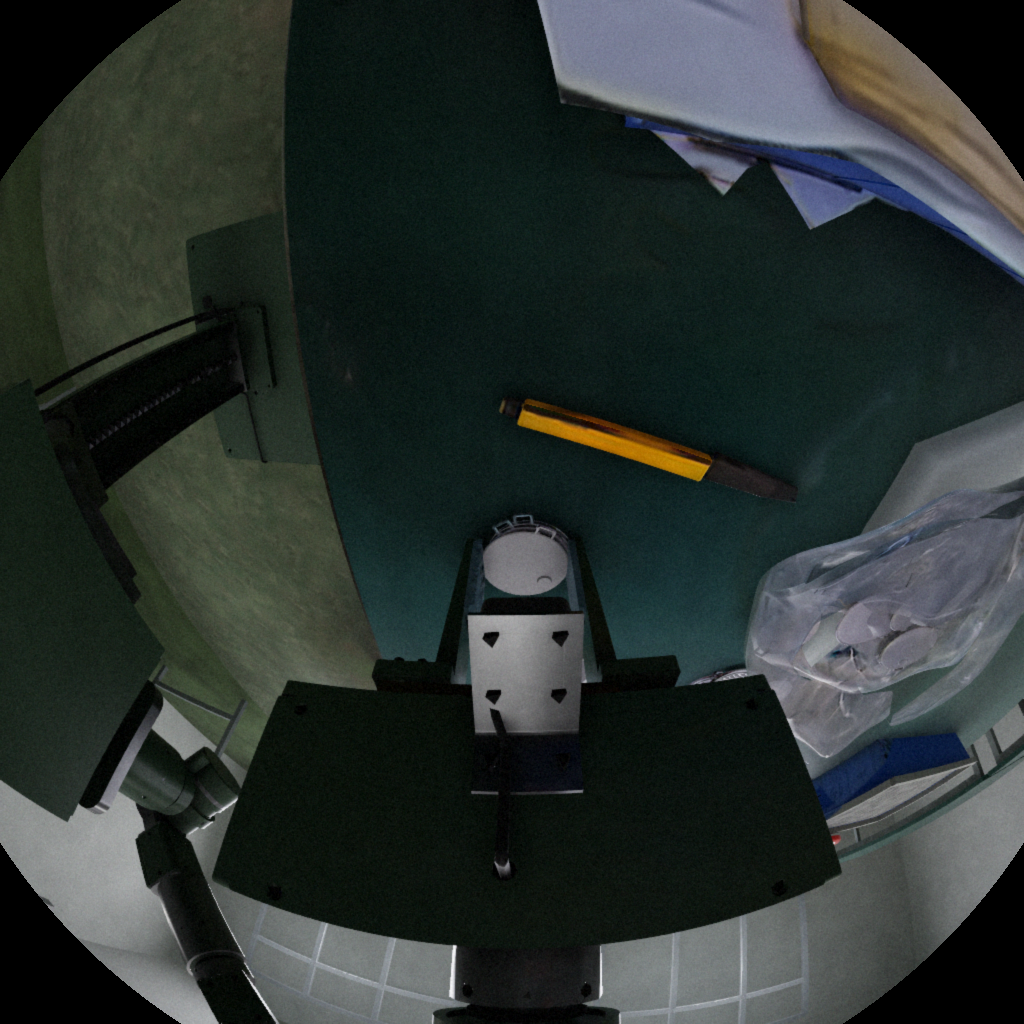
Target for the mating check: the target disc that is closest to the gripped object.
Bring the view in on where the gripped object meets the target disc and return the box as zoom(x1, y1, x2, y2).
zoom(430, 460, 590, 620)
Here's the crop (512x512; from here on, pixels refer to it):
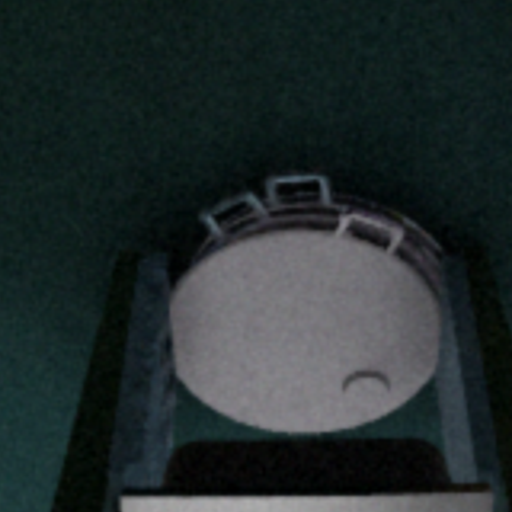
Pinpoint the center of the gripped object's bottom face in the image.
[309, 322]
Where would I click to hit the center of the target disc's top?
[310, 310]
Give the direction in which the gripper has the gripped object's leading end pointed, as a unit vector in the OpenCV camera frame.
[0.04, -0.59, 0.80]
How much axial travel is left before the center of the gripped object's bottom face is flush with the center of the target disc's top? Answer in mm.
3 mm
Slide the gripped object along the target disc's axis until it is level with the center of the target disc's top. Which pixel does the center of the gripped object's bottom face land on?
[311, 310]
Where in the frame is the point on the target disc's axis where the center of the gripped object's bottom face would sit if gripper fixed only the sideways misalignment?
[308, 322]
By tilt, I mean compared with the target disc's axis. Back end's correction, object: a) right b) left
b
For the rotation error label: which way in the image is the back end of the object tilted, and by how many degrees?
Right, 5°
